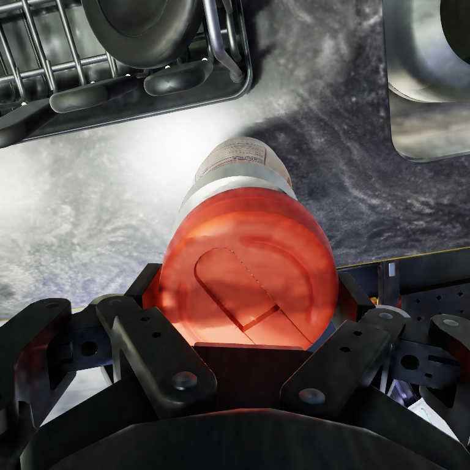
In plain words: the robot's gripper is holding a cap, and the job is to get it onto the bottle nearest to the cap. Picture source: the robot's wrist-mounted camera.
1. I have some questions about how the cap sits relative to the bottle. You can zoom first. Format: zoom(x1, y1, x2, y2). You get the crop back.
zoom(190, 130, 450, 390)
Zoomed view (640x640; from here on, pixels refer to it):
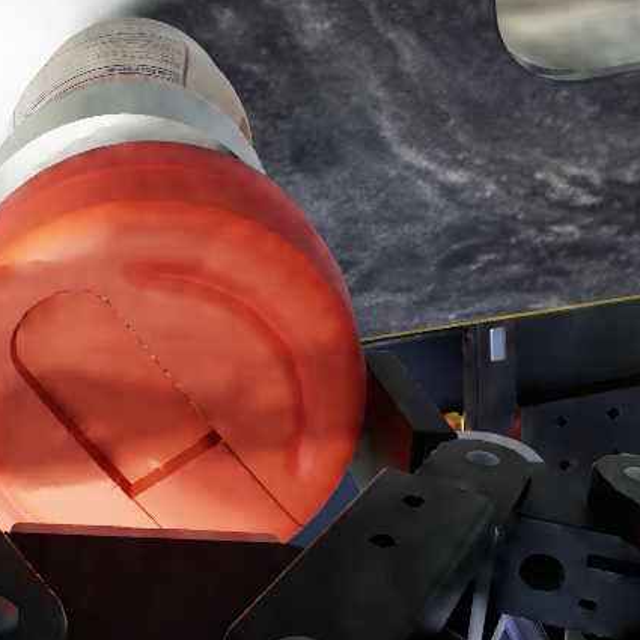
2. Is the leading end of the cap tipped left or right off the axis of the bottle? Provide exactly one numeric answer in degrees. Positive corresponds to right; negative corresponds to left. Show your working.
Leading end at (140, 330)
30 mm back along its center line: (141, 417)
If it were straight, that would be at (137, 408)
The difference has a component of 4.0 px right
At about 6.28 px/mm, that's 4.0 / 6.28 = 0.6 mm
Its back end leans asin(0.6 / 30) = 1° that way, so its leading end points left
Answer: -1
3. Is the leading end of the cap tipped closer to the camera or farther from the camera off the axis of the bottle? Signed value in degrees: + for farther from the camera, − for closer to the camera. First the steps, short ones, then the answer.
If it were straight, the cap would be seen about 24° from end-on
It's seen about 27° from end-on
Its back end leans 27 - 24 = 3° farther from the camera, so its leading end points closer to the camera
Answer: -3
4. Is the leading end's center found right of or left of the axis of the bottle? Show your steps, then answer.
Leading end at (140, 330), bottle at (121, 284)
Gap along the axis ≈ 8.7 mm
Pushed straight on, it lands at (141, 312)
Its miss has a component of 21.2 px right
Scale that way ≈ 5.05 px/mm
Offset = 21.2 / 5.05 = 4.2 mm
Answer: Right
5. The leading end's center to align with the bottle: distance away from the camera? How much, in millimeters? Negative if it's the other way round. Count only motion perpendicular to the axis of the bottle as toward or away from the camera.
-5.7
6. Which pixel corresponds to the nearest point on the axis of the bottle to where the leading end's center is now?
(120, 301)
